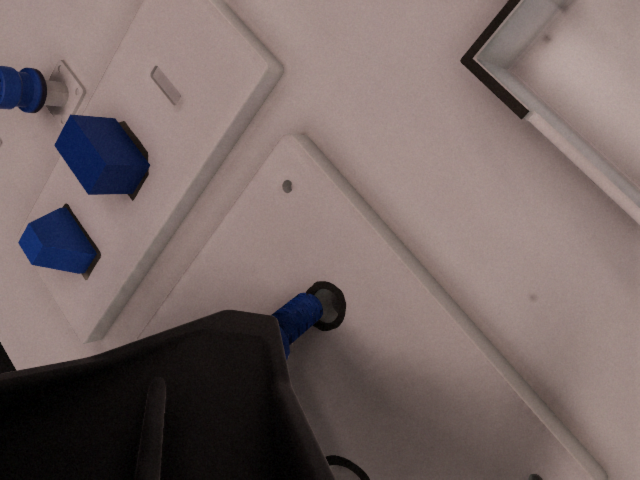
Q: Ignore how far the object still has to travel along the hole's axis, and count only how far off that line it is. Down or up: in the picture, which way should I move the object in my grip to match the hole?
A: down
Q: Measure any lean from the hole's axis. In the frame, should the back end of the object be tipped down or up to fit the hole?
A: up
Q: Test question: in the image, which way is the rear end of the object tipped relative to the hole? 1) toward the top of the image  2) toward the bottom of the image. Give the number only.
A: 2
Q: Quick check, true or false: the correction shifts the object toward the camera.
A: True
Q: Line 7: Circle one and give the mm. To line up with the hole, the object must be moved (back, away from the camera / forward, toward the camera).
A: Forward, toward the camera, 3 mm
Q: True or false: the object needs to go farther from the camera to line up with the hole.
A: False
